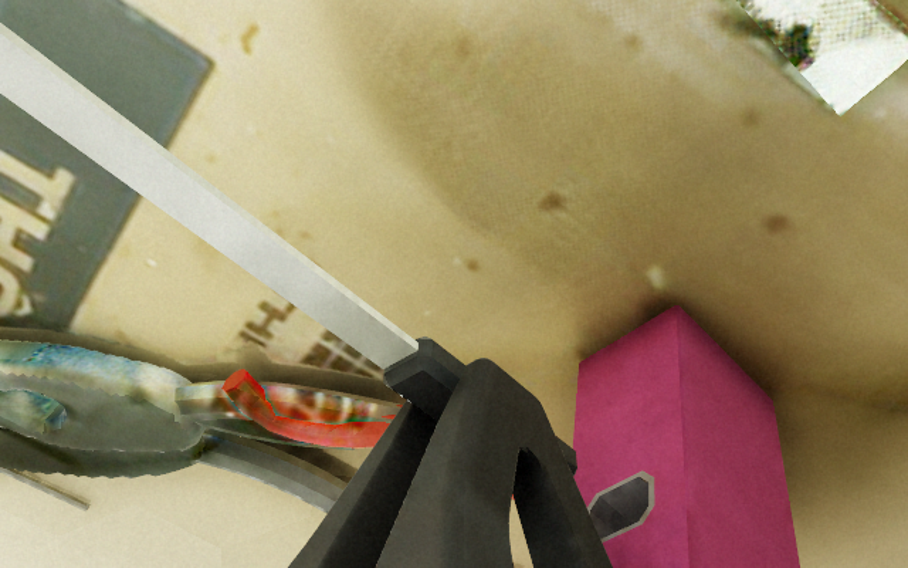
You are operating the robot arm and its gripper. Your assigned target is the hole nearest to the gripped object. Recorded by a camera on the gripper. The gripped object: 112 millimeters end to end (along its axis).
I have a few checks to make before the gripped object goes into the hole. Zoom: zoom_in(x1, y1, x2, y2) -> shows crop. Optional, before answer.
zoom_in(490, 368, 690, 568)
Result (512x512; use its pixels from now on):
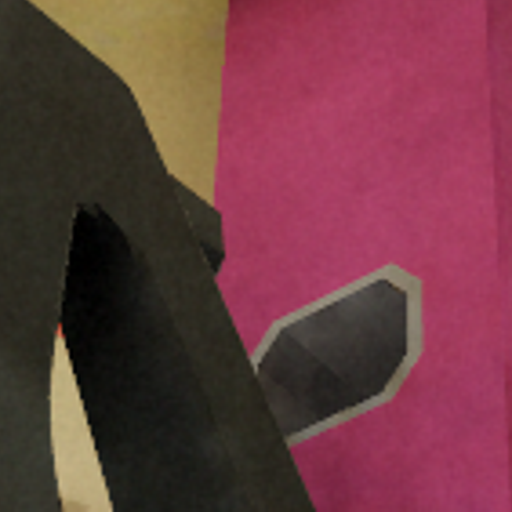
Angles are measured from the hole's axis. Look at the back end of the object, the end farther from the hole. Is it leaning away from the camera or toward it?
Toward it
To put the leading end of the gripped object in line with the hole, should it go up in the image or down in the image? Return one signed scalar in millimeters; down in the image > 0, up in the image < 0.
-2
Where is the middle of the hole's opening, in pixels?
x=330, y=359
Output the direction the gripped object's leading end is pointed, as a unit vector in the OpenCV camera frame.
[0.65, 0.54, 0.54]
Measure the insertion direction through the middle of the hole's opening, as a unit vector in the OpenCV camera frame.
[0.70, 0.63, 0.34]
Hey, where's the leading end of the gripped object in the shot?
x=176, y=271
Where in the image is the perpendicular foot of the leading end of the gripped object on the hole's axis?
x=196, y=243
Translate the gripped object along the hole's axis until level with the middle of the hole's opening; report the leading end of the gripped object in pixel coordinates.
x=311, y=385
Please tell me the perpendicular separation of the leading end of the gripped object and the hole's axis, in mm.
2 mm
